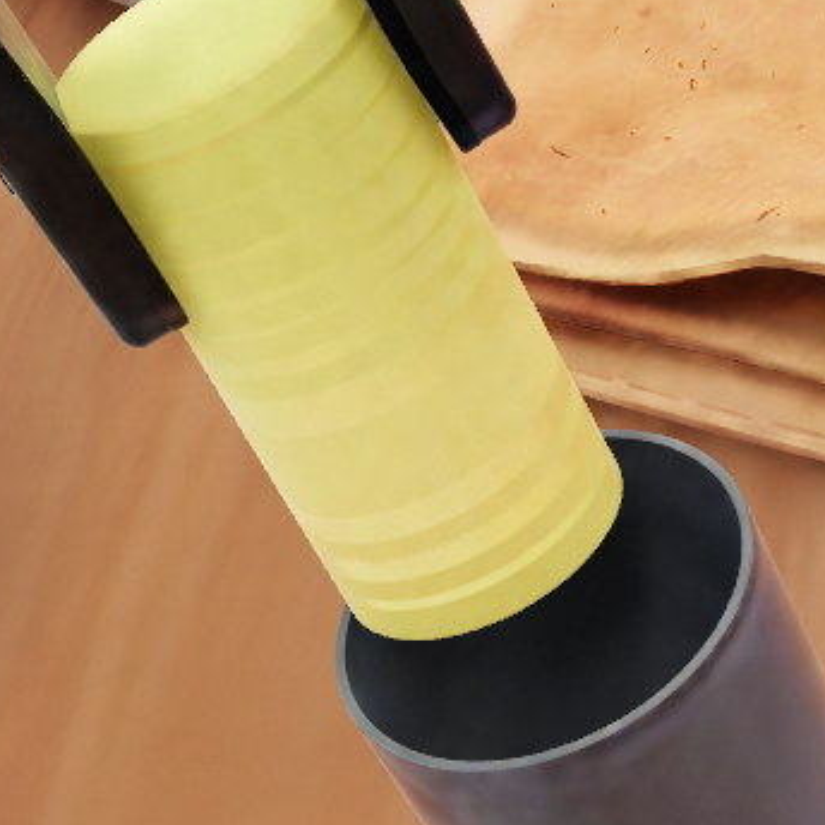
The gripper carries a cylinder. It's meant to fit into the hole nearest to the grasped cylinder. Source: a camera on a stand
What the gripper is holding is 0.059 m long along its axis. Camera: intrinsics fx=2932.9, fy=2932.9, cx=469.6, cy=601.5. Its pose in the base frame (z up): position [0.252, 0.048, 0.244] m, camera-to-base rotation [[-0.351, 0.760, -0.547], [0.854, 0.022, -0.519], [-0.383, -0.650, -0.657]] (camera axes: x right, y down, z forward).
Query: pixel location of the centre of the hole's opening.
[539, 592]
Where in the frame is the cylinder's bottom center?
[484, 537]
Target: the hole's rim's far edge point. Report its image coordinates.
[472, 475]
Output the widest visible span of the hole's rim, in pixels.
425 px
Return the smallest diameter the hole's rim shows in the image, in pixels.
282 px
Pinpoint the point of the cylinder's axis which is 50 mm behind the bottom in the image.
[247, 119]
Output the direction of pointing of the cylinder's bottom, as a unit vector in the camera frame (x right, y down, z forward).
[0.42, 0.73, 0.54]
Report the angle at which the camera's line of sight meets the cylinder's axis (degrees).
59 degrees
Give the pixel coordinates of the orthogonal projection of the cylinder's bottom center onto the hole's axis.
[520, 560]
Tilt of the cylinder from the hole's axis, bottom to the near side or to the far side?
Near side
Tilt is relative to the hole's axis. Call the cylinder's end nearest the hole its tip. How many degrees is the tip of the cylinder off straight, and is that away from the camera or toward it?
9°, toward the camera
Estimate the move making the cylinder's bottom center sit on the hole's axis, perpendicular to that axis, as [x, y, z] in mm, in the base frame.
[2.8, 5.2, 0.0]
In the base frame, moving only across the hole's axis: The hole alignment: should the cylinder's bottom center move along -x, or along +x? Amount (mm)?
+x, 2.8 mm
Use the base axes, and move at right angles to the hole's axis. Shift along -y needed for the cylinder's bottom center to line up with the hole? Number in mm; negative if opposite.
-5.2
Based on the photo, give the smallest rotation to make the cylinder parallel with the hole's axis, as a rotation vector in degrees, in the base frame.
[-6, 6, 0]
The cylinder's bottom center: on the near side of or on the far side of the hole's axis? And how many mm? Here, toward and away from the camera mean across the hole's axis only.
Far side, 5.6 mm
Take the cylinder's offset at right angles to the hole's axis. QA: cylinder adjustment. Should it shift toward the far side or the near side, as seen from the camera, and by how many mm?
Near side, 5.6 mm
